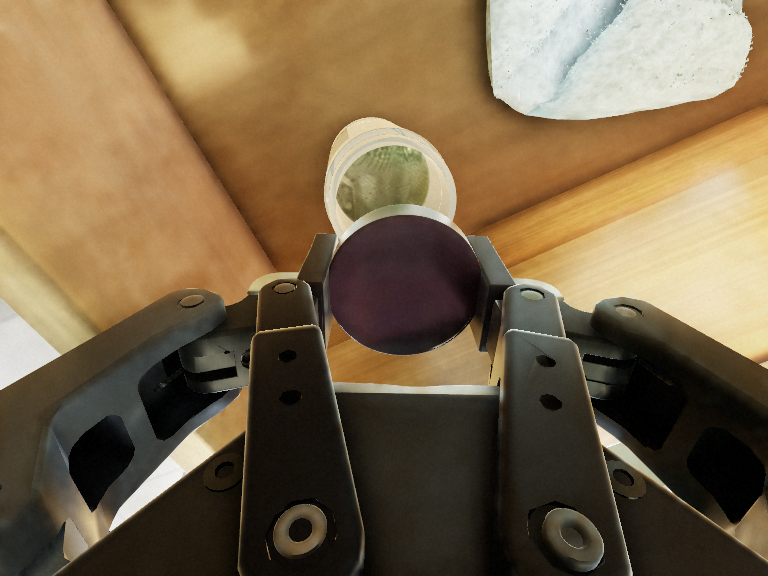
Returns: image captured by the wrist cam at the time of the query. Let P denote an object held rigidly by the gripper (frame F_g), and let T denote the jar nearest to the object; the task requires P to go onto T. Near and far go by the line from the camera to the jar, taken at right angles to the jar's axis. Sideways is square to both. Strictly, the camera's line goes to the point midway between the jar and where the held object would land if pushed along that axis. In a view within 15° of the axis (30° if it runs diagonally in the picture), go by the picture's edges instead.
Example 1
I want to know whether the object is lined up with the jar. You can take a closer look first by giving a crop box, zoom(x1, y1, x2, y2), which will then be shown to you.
zoom(220, 80, 610, 470)
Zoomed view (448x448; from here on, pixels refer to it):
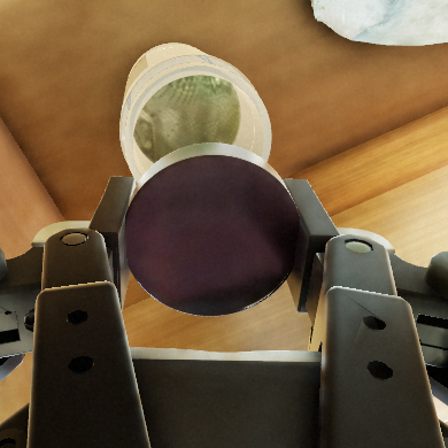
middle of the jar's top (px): (199, 145)
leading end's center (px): (209, 223)
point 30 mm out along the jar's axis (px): (220, 183)
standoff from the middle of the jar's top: 5.8 mm
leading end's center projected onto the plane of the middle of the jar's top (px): (206, 215)
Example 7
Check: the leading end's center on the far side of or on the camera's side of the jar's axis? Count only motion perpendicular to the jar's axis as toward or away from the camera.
far side
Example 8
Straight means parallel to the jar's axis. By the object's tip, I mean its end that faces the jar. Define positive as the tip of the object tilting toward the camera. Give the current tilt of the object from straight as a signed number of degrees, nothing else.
-3.4
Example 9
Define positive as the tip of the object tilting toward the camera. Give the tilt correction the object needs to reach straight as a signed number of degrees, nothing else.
3.4
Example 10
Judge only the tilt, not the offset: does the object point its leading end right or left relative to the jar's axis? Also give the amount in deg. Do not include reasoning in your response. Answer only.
6.1 deg right
